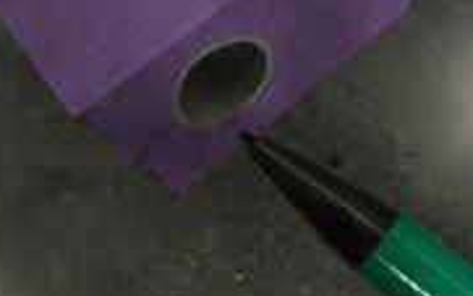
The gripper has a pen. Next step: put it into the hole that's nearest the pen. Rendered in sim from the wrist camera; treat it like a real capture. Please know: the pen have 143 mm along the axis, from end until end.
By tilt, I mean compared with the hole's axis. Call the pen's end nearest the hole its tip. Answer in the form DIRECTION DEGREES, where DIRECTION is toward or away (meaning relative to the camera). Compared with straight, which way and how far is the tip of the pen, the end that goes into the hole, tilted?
toward 17

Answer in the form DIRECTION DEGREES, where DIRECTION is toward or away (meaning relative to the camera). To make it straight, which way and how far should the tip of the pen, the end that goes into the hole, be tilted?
away 17

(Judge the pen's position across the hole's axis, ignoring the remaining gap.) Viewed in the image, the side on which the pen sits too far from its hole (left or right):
Left

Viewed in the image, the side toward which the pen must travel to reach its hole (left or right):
Right

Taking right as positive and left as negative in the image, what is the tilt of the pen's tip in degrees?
-10°

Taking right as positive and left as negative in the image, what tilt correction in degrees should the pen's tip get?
10°

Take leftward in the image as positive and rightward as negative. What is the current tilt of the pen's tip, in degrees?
10°
